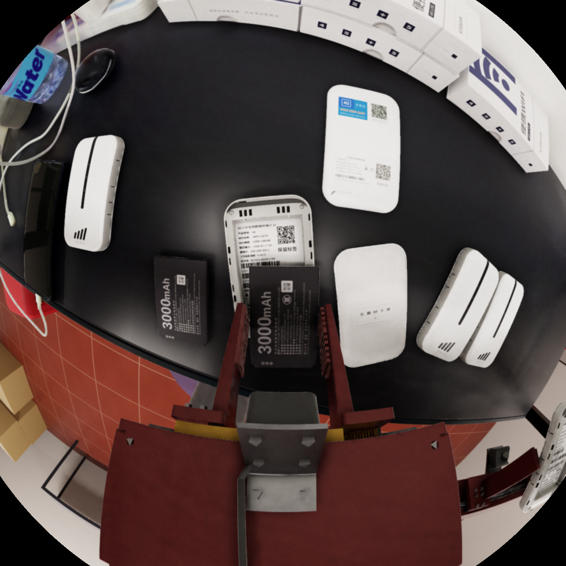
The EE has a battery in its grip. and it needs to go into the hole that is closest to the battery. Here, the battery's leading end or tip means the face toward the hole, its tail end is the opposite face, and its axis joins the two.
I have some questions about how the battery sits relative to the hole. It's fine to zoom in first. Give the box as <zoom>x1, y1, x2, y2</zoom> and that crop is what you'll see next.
<zoom>110, 80, 420, 390</zoom>
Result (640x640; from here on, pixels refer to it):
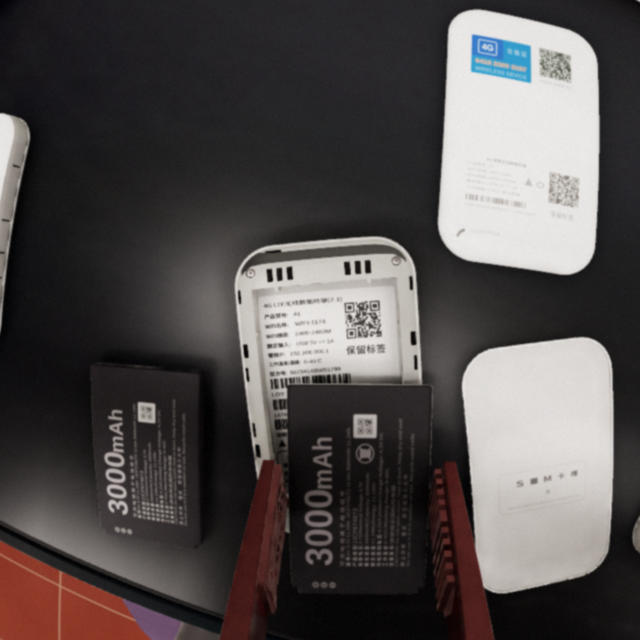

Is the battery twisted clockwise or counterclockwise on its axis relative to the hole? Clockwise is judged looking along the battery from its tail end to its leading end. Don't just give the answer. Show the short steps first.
Across its leading end, its midline runs from (290, 490) to (427, 490)
Matched to the hole, that would run from (290, 495) to (427, 485)
So it's rolled about 5° clockwise
So: Clockwise

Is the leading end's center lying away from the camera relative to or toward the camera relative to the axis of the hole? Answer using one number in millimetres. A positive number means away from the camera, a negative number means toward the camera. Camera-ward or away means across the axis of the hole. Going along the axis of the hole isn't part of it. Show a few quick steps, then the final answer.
Leading end at (358, 490), hole at (332, 394)
Gap along the axis ≈ 5.5 mm
Pushed straight in, it lands at (358, 485)
Its miss has a component of 87.5 px away from the camera
Scale that way ≈ 2.71 px/mm
Offset = 87.5 / 2.71 = 32.3 mm
So: 32.3

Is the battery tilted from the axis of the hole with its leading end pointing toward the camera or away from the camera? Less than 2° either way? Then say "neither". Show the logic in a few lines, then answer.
If it were straight, the battery would be seen about 23° from end-on
It's seen about 16° from end-on
Its tail end leans 23 - 16 = 7° toward the camera, so its leading end points away from the camera
So: Away

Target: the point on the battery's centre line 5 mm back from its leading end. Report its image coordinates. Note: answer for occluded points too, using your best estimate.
(358, 494)

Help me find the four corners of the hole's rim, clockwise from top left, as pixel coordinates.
(250, 288), (398, 276), (409, 493), (275, 501)

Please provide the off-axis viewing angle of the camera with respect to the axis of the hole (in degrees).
12°

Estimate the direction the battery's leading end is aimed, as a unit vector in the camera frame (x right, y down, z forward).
[0.00, -0.12, 0.99]

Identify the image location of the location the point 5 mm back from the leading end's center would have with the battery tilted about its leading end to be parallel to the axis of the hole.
(358, 496)

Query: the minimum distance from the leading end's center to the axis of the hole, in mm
34.5 mm
